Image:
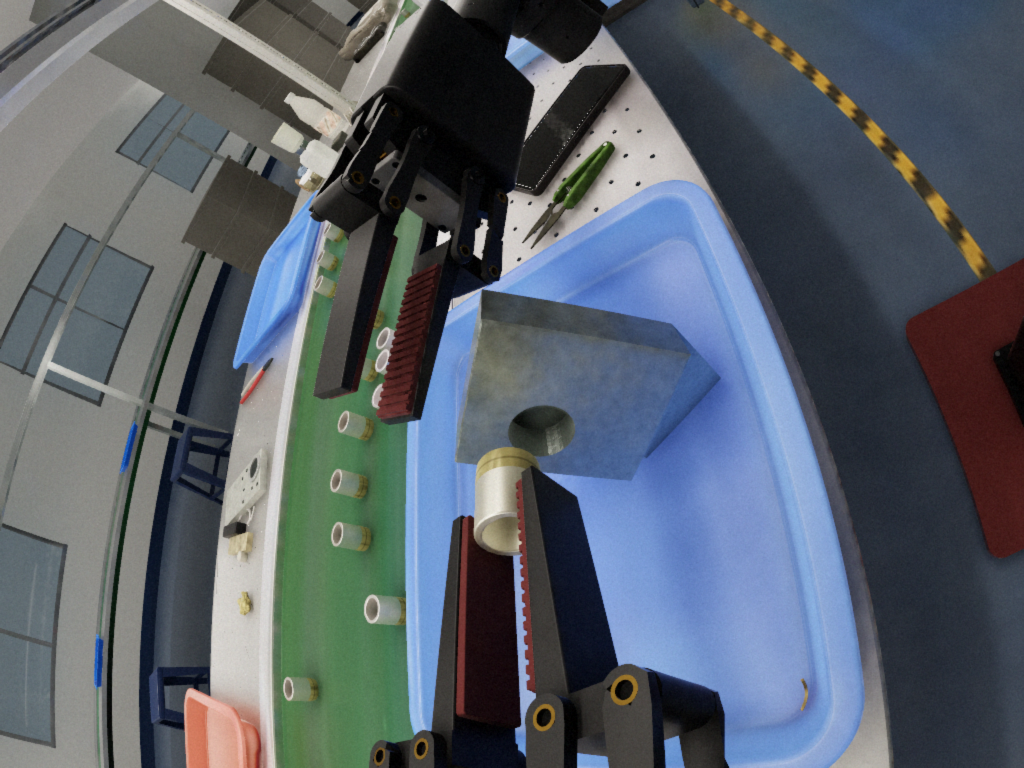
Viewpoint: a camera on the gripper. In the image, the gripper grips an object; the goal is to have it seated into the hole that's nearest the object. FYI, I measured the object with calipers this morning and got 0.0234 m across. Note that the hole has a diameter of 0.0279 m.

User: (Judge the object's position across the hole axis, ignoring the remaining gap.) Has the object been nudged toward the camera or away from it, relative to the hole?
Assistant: Toward it
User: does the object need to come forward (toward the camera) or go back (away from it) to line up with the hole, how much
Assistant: back, 7 mm
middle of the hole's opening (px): x=541, y=432
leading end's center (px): x=508, y=470
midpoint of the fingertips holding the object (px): x=514, y=518
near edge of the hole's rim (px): x=540, y=405
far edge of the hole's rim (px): x=543, y=456
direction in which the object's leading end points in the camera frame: [-0.03, -0.56, 0.83]
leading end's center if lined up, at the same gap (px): x=548, y=480
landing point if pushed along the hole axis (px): x=505, y=422
